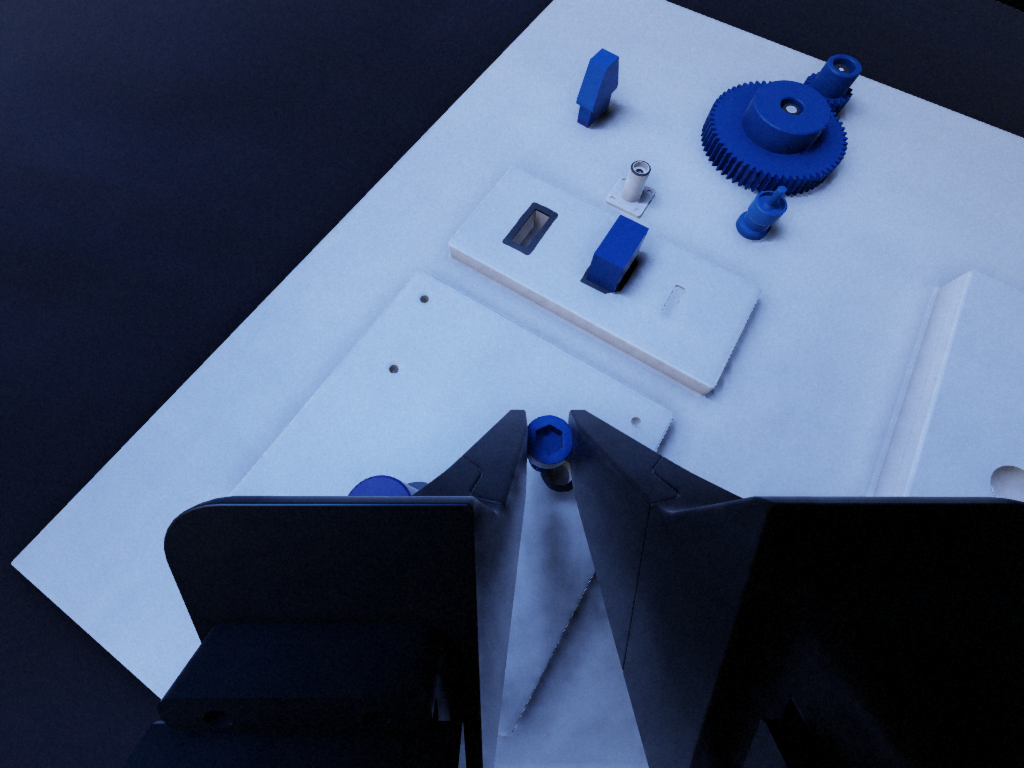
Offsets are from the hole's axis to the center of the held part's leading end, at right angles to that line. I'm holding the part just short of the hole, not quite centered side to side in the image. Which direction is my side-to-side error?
Leftward.
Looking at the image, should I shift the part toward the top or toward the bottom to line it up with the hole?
Shift it toward the bottom of the image.
